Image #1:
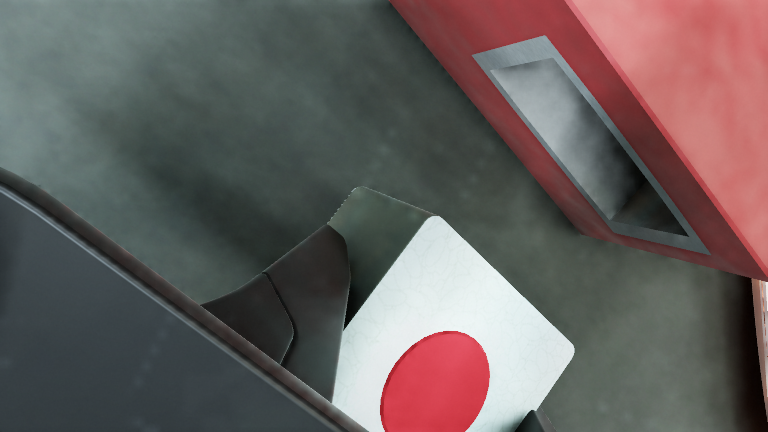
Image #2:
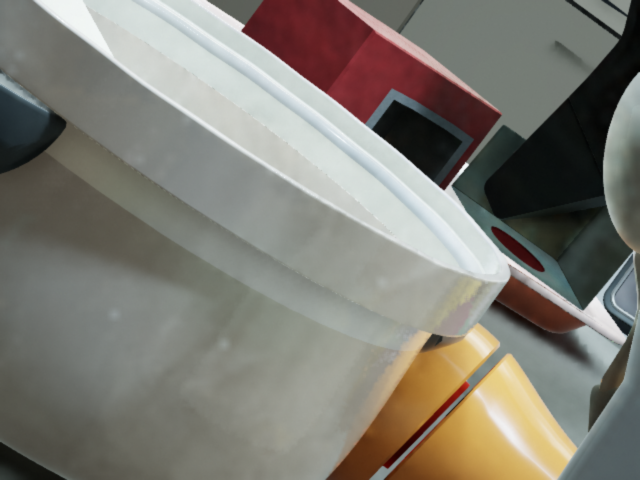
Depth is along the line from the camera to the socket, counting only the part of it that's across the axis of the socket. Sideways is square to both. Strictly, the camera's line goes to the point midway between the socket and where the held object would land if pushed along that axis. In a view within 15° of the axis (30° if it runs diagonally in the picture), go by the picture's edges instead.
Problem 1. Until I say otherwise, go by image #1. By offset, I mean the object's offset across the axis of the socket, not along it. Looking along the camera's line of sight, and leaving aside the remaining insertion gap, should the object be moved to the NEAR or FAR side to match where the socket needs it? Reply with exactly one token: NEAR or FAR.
FAR

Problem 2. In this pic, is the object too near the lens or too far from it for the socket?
Too near

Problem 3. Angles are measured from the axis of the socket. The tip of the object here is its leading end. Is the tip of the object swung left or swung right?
It's swung left.

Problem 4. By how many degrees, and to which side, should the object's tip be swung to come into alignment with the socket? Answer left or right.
8 degrees, right

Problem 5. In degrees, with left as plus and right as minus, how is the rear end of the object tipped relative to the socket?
-8°
